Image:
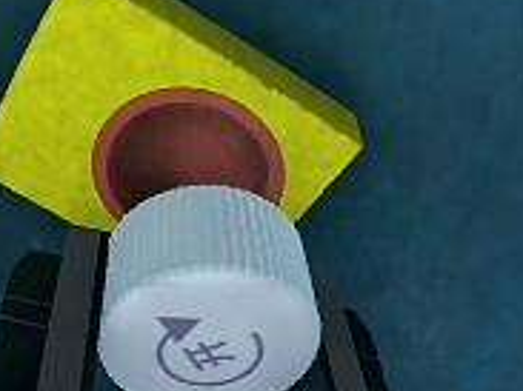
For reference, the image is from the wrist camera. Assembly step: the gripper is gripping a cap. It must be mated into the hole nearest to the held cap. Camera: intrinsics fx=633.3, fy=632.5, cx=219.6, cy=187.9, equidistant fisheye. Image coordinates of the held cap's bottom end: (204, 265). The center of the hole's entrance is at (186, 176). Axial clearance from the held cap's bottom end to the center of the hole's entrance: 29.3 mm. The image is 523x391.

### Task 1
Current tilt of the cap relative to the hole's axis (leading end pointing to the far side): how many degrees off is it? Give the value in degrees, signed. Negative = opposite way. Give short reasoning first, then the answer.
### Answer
Leading end at (204, 265)
10 mm back along its center line: (207, 310)
If it were straight, that would be at (198, 309)
The difference has a component of 0.3 px to the far side
At about 4.79 px/mm, that's 0.3 / 4.79 = 0.1 mm
Its tail end leans asin(0.1 / 10) = 1° that way, so its leading end points to the near side
Final answer: -1
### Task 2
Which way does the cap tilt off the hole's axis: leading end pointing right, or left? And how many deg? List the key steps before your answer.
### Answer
Leading end at (204, 265)
10 mm back along its center line: (207, 310)
If it were straight, that would be at (198, 309)
The difference has a component of 9.0 px right
At about 6.8 px/mm, that's 9.0 / 6.8 = 1.3 mm
Its tail end leans asin(1.3 / 10) = 7° that way, so its leading end points left
Final answer: left, 7 degrees
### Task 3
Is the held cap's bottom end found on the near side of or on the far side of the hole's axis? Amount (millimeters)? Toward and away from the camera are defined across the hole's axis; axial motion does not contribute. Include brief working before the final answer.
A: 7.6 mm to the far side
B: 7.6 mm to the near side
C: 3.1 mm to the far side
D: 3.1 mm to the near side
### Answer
Leading end at (204, 265), hole at (186, 176)
Gap along the axis ≈ 29.3 mm
Pushed straight in, it lands at (217, 168)
Its miss has a component of 13.0 px to the near side
Scale that way ≈ 4.25 px/mm
Offset = 13.0 / 4.25 = 3.1 mm
Final answer: D
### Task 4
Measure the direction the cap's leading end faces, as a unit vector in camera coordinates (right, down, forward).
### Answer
[-0.06, -0.57, 0.82]
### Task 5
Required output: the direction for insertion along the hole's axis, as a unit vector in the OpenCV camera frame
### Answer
[0.07, -0.55, 0.83]
